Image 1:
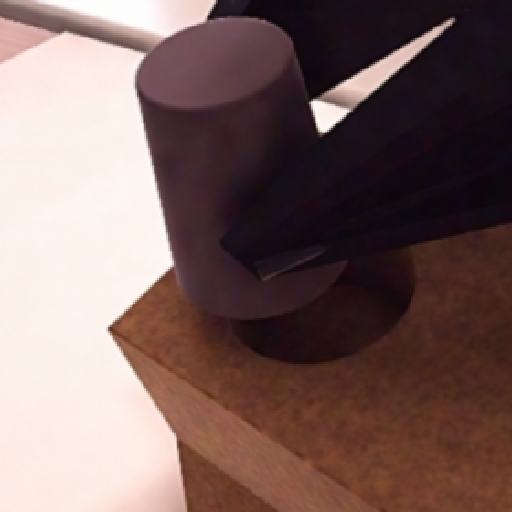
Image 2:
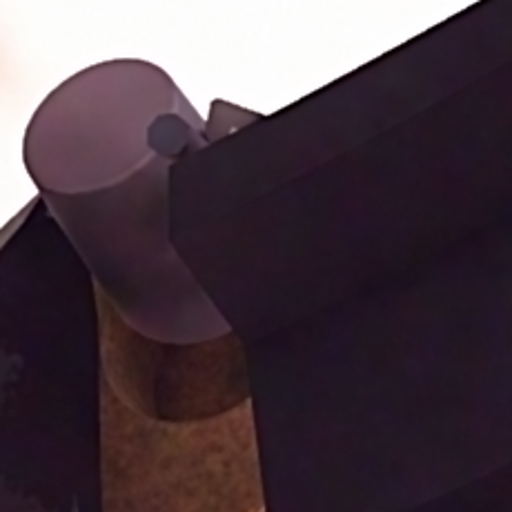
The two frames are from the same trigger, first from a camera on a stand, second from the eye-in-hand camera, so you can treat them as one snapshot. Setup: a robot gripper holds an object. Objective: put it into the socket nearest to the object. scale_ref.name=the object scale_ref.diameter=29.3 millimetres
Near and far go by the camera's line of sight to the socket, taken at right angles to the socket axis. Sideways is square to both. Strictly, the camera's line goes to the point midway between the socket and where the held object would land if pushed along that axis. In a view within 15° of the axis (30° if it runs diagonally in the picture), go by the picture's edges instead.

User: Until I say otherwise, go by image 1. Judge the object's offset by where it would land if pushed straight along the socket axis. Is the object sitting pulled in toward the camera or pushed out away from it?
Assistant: Pushed out away from the camera, 3.4 mm.

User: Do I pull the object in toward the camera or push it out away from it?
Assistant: Pull it in toward the camera, 3.4 mm.

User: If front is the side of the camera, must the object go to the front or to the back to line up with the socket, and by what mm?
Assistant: To the front, 3.4 mm.

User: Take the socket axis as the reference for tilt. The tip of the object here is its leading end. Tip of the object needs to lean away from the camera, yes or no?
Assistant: Yes

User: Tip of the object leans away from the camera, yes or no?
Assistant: No

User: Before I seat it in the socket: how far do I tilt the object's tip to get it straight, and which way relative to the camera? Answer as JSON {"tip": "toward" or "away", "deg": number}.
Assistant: {"tip": "away", "deg": 2}

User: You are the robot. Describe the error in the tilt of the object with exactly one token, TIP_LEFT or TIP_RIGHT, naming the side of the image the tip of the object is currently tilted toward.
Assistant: TIP_LEFT

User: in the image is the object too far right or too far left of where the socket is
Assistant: too far left

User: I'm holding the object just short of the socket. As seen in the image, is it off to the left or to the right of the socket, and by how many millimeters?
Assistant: To the left, 7.4 mm
